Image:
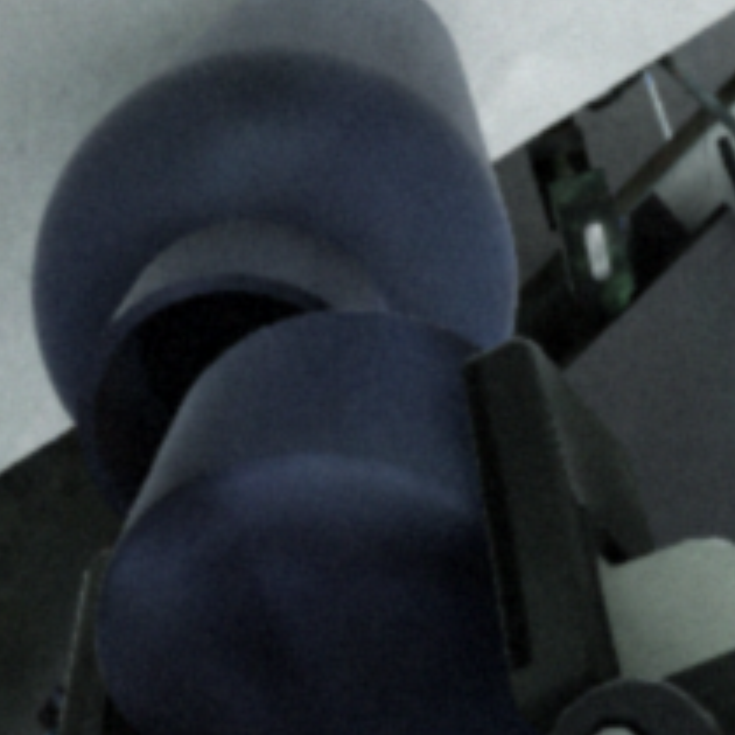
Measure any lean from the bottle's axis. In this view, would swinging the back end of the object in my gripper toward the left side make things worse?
Yes
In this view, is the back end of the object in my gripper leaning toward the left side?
Yes
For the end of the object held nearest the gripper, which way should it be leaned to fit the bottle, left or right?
right
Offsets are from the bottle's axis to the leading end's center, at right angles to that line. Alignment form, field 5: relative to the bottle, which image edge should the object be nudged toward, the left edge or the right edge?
Left edge
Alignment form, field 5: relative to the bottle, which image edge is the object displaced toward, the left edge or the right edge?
Right edge
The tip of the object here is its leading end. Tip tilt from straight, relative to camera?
8.0° toward the camera.
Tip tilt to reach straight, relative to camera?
8.0° away from the camera.
